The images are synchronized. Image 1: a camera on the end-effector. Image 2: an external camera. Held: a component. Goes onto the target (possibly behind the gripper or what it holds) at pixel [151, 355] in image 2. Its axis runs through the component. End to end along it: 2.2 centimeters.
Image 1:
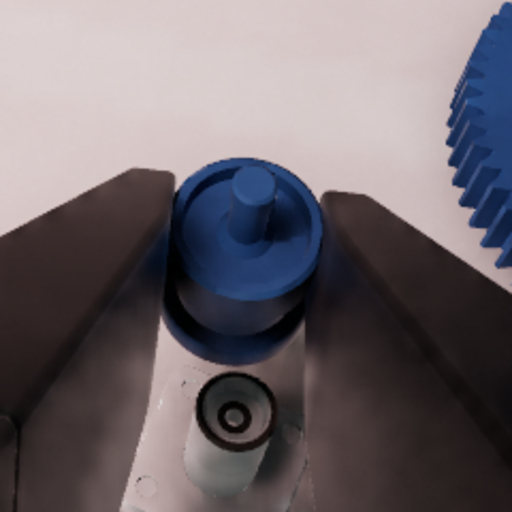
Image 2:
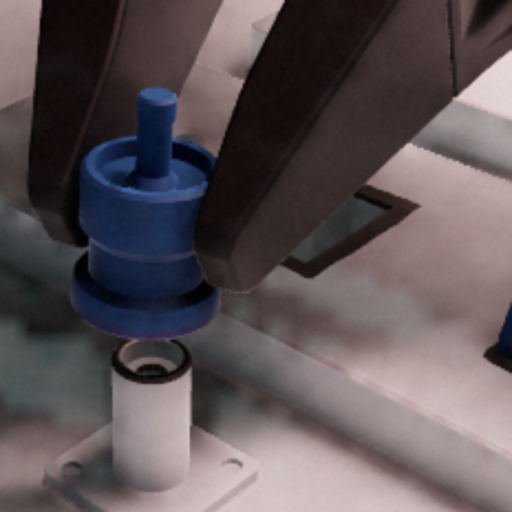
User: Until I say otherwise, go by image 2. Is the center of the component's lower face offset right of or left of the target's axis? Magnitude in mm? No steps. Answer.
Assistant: 0.7 mm left

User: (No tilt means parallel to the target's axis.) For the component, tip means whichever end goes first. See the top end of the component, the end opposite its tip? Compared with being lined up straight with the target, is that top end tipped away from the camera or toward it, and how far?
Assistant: Away from the camera, 2.8 degrees.

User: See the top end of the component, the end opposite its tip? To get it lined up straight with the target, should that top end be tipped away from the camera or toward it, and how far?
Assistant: Toward the camera, 2.8 degrees.

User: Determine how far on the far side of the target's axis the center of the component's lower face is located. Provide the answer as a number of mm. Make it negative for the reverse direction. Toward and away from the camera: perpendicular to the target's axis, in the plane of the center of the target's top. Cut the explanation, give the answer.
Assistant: -7.0

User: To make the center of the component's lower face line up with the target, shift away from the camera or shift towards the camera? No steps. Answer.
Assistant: away

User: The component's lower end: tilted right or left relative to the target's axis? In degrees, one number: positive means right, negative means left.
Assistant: -3.2

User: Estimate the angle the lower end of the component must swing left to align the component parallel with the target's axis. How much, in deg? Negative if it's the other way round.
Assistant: -3.2
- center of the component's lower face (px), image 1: [232, 294]
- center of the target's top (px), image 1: [237, 409]
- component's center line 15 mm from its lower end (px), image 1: [247, 223]
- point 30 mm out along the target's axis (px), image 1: [284, 266]
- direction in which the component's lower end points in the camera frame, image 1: [-0.04, 0.51, 0.86]
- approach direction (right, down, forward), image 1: [-0.08, 0.56, 0.82]
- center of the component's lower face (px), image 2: [144, 302]
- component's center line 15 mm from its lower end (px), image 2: [153, 163]
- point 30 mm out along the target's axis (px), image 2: [151, 98]
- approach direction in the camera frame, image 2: [0.03, 0.85, 0.53]
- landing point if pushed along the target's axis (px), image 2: [144, 397]
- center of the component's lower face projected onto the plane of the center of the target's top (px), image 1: [219, 345]

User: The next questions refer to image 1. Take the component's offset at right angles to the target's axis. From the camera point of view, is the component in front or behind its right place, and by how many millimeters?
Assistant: Behind, 6.1 mm

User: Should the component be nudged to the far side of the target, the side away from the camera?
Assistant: No
